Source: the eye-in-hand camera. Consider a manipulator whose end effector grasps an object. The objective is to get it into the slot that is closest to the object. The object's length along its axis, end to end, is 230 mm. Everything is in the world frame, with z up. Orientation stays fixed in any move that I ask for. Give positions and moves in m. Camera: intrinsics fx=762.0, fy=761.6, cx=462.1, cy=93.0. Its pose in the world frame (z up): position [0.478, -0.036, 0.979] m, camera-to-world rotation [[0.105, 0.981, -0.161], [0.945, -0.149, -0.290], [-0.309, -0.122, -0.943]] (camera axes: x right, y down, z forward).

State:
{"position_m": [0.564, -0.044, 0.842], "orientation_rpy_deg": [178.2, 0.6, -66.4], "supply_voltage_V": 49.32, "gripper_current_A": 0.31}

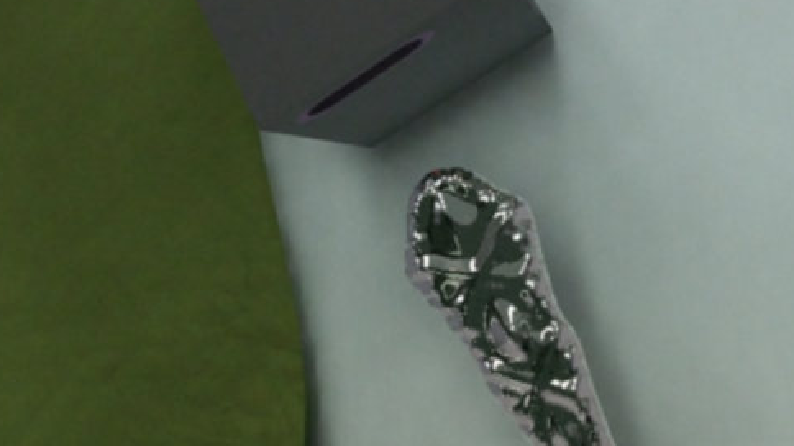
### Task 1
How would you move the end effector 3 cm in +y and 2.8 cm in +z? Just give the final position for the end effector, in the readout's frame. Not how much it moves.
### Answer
[0.564, -0.014, 0.870]

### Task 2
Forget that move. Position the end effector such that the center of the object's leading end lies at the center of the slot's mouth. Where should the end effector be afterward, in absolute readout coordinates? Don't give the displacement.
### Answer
[0.545, -0.055, 0.843]
